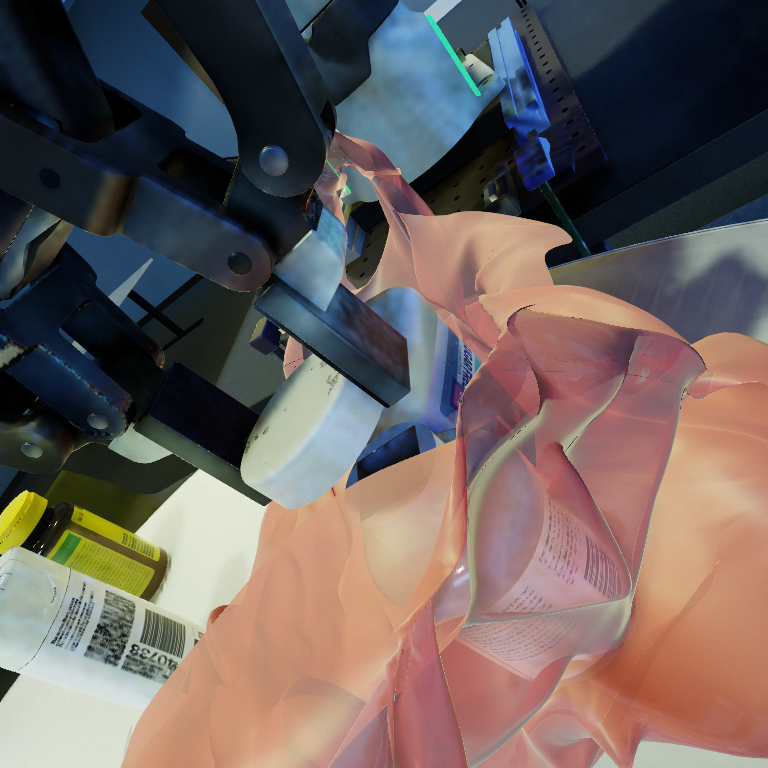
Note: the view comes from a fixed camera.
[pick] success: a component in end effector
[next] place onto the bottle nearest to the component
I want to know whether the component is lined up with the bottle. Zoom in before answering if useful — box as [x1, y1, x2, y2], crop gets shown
[220, 290, 480, 550]
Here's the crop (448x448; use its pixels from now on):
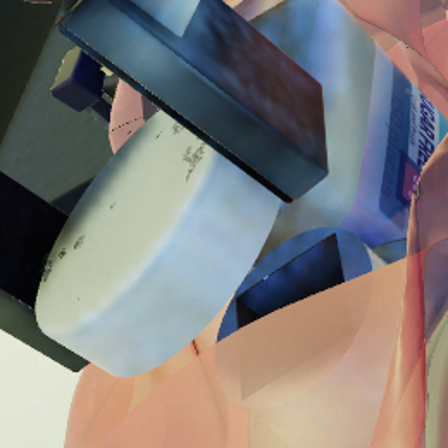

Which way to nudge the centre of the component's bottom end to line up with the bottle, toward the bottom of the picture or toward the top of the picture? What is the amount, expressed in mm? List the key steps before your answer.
Leading end at (187, 248), bottle at (289, 313)
Gap along the axis ≈ 21.4 mm
Pushed straight on, it lands at (285, 322)
Its miss has a component of 10.3 px toward the bottom of the picture
Scale that way ≈ 6.65 px/mm
Offset = 10.3 / 6.65 = 1.5 mm
So: up, 1.5 mm

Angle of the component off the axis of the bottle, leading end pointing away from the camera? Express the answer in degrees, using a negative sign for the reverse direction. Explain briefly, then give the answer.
Leading end at (187, 248)
10 mm back along its center line: (131, 209)
If it were straight, that would be at (135, 209)
The difference has a component of 3.9 px further from the camera
At about 3.26 px/mm, that's 3.9 / 3.26 = 1.2 mm
Its tail end leans asin(1.2 / 10) = 7° that way, so its leading end points nearer to the camera
So: -7
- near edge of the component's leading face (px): (237, 288)
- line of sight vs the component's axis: 67°
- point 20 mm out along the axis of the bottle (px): (199, 244)
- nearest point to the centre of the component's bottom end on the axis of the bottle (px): (192, 239)
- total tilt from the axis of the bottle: 7°
